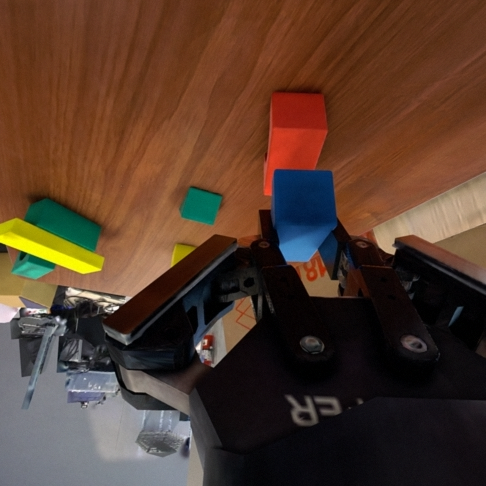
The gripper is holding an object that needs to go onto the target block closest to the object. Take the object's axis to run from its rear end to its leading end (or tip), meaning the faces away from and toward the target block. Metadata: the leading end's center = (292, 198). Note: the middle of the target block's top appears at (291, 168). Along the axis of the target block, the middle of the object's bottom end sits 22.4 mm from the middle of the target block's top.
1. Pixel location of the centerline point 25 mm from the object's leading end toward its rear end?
(294, 238)

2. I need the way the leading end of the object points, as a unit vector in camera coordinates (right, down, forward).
[0.02, -0.94, 0.34]

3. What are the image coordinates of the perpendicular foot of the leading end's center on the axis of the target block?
(292, 198)

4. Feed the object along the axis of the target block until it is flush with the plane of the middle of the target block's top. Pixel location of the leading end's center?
(291, 167)

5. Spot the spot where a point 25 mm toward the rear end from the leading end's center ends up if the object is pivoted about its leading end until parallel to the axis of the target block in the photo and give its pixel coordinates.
(294, 236)

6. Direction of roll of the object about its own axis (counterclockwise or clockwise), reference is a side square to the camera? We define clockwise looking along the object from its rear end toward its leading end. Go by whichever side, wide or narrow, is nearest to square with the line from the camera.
Clockwise

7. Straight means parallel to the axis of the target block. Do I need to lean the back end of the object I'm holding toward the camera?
Yes.

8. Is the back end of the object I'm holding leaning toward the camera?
No.
